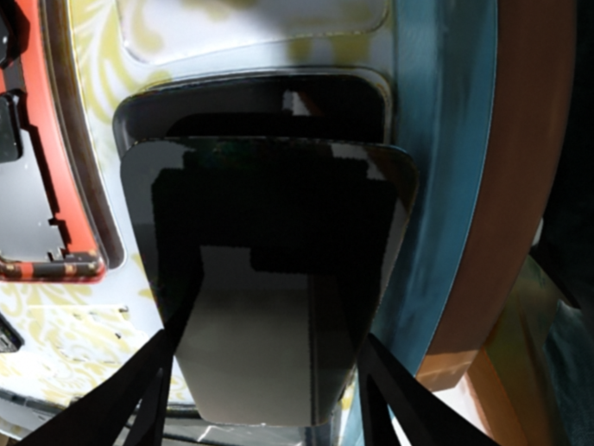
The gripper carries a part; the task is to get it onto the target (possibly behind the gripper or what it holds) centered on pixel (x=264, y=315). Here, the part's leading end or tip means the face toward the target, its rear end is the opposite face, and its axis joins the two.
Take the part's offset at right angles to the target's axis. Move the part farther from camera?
No
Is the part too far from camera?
Yes
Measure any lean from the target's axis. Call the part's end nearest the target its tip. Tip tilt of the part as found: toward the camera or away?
As found, the tip is tilted 3° toward the camera.
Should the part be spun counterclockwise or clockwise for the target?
Counterclockwise
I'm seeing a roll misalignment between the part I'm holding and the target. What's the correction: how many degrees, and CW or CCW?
5° CCW
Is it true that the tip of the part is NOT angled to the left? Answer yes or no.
yes
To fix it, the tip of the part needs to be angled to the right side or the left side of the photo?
It needs to be angled to the left side.
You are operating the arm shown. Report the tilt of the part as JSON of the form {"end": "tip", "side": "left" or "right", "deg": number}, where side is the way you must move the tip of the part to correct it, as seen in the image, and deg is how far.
{"end": "tip", "side": "left", "deg": 2}
